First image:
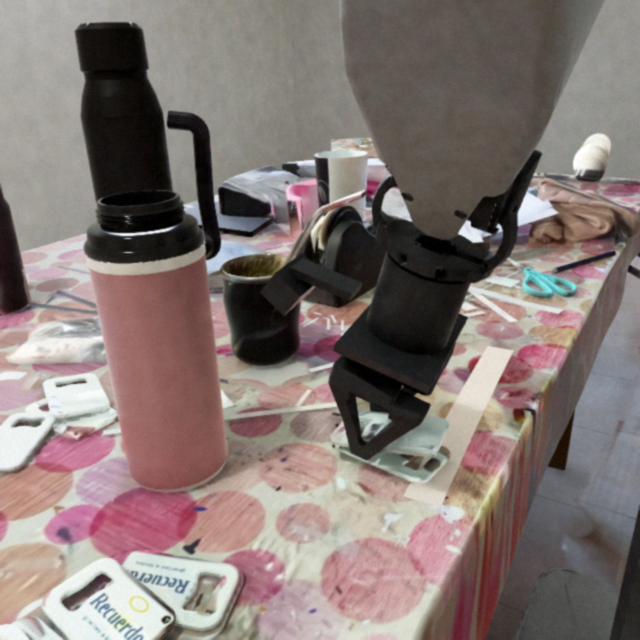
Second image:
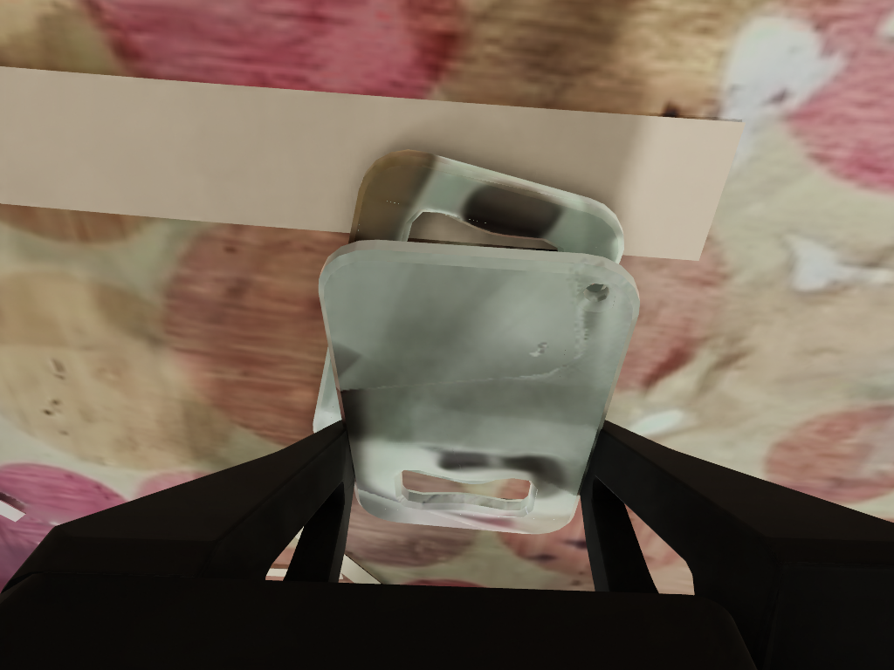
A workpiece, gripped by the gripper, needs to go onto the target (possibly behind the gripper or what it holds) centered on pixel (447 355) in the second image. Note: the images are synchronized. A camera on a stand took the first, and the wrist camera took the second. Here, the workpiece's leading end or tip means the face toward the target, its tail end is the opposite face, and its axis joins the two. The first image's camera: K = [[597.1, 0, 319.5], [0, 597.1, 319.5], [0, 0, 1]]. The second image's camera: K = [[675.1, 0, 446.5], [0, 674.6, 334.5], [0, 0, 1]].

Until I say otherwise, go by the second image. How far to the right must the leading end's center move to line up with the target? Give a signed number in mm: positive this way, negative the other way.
-5.5
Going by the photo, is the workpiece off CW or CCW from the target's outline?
It's off 13° CCW.
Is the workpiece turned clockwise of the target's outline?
No.
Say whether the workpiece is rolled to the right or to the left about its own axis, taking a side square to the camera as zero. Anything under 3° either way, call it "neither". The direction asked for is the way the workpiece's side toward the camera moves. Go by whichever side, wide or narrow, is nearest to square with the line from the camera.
neither
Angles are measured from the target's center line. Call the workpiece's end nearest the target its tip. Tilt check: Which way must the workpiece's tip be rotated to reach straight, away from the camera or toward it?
The tip must be rotated 8° away from the camera.
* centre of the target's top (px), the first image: (391, 446)
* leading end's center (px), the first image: (389, 434)
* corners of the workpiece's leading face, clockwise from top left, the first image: (351, 413), (452, 423), (435, 459), (326, 445)
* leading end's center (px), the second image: (470, 410)
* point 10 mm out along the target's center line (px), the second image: (443, 389)
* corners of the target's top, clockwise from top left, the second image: (365, 142), (645, 218), (501, 495), (307, 452)
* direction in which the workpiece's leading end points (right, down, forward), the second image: [0.09, -0.74, 0.67]
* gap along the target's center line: 15.0 mm
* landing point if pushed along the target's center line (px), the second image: (473, 357)
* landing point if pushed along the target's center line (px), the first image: (389, 450)
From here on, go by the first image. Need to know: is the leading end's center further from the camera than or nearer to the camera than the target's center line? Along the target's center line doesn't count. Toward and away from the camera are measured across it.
nearer
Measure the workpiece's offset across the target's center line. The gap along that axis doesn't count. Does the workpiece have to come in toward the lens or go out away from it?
out
